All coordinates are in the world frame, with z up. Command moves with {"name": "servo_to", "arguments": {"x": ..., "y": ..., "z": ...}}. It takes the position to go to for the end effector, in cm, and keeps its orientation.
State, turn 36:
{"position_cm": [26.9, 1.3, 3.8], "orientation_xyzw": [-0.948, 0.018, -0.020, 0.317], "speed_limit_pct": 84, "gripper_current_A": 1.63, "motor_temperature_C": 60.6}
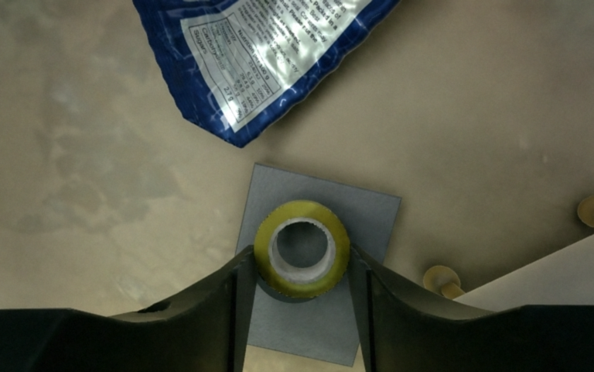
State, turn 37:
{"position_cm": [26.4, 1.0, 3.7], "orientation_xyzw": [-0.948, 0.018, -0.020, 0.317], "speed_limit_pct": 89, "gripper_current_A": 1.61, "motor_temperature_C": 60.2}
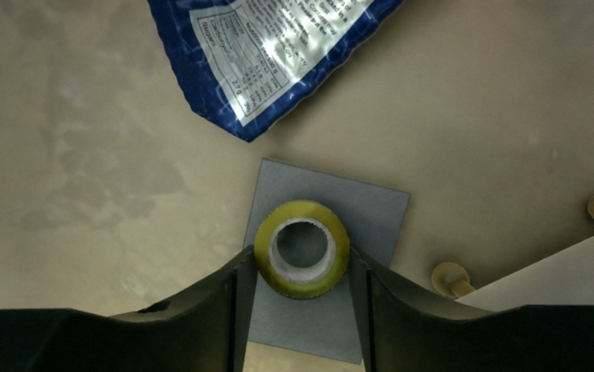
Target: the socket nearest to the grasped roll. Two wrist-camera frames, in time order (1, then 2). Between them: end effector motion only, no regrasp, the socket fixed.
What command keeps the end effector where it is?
{"name": "servo_to", "arguments": {"x": 26.4, "y": 1.0, "z": 3.7}}

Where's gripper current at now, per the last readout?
1.61 A

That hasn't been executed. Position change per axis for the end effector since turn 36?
[-0.5, -0.3, -0.1]
